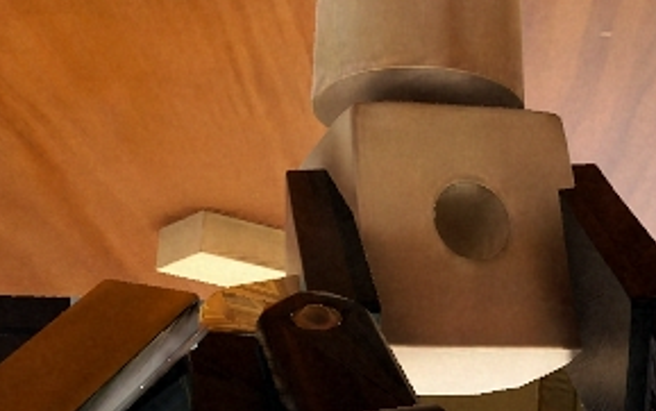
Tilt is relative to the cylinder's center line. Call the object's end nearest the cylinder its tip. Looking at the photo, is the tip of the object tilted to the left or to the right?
To the left.
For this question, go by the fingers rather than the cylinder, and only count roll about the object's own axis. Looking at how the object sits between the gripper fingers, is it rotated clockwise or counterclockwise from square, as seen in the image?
Clockwise
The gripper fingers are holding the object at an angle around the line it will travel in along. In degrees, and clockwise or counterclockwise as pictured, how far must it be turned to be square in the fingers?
12 degrees, counterclockwise
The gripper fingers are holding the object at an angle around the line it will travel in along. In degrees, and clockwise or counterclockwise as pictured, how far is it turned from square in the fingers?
12 degrees, clockwise
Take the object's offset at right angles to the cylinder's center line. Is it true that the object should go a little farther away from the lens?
No
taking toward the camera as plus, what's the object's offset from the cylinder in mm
-3.0 mm
